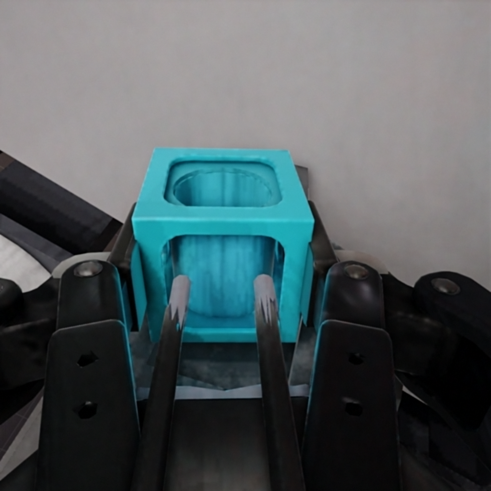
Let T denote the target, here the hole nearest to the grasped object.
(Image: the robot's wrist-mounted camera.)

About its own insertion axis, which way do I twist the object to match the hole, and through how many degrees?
Clockwise, through 18 degrees.
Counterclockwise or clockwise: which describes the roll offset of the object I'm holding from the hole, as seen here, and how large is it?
Counterclockwise, 18°.
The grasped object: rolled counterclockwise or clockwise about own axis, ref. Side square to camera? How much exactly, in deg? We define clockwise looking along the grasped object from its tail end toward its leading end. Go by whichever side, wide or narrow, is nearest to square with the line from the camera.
Counterclockwise, 1°
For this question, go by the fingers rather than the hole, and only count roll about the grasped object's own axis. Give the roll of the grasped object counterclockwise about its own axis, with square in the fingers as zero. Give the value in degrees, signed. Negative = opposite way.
1
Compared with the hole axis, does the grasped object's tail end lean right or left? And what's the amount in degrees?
0°
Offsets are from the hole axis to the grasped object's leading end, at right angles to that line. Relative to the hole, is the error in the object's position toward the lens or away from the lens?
Away from the lens
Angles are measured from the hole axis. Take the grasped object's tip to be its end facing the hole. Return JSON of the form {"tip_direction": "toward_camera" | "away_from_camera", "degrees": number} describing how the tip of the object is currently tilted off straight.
{"tip_direction": "toward_camera", "degrees": 12}
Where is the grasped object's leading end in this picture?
(223, 293)
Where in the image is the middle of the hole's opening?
(233, 323)
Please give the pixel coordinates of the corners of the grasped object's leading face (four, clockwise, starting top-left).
(165, 255), (278, 253), (296, 343), (150, 346)
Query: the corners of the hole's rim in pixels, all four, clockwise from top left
(193, 260), (308, 286), (285, 406), (143, 368)
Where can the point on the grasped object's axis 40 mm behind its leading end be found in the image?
(222, 192)
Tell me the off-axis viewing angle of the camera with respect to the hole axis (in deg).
32°
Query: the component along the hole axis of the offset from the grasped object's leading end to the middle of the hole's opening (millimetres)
7.7 mm
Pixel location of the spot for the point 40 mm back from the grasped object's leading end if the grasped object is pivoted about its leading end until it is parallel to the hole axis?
(222, 208)
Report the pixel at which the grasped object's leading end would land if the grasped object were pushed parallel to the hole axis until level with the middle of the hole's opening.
(223, 306)
